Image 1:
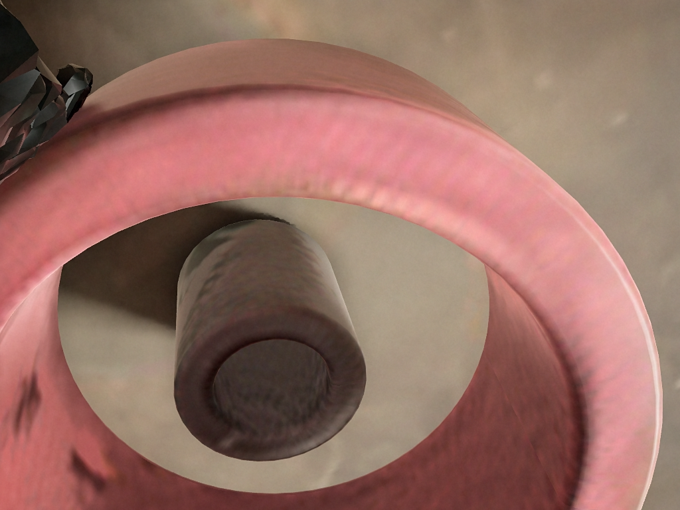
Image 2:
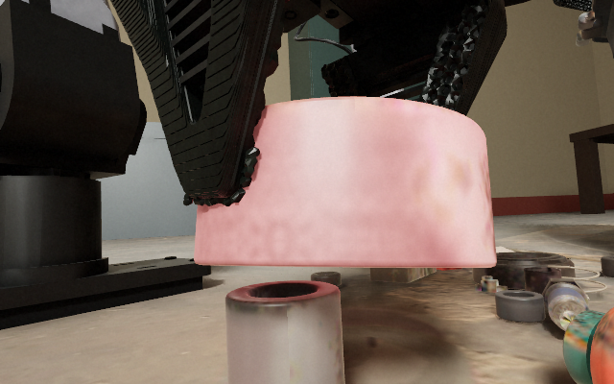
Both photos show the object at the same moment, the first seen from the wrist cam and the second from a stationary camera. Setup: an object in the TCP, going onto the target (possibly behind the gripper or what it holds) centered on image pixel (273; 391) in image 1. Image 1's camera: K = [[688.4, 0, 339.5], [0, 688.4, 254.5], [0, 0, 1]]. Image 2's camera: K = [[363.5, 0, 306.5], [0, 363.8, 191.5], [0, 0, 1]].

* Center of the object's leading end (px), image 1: x=279, y=325
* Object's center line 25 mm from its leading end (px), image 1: x=279, y=457
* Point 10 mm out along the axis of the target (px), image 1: x=281, y=440
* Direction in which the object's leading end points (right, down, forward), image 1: [-0.08, -0.40, 0.91]
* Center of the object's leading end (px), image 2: x=339, y=265
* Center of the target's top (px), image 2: x=283, y=289
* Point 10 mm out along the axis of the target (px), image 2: x=281, y=248
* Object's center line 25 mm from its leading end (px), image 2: x=339, y=168
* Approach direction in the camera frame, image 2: [0.05, 1.00, -0.08]
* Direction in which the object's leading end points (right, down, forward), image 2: [-0.01, 0.98, -0.19]
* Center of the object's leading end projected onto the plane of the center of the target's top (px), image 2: x=341, y=285
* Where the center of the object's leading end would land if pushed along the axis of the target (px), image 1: x=275, y=304
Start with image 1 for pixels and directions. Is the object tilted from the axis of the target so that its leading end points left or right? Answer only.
Right
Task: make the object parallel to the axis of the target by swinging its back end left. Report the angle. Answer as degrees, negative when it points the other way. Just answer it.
-6
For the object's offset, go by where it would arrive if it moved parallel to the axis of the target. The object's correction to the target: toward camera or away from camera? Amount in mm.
Away from camera, 14 mm.
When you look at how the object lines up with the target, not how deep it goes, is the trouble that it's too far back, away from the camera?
No
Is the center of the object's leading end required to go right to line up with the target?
No
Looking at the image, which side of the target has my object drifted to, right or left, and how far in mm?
Right, 2 mm
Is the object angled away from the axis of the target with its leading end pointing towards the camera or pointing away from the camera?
Away
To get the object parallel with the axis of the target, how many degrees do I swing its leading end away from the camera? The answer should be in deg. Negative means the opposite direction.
-5
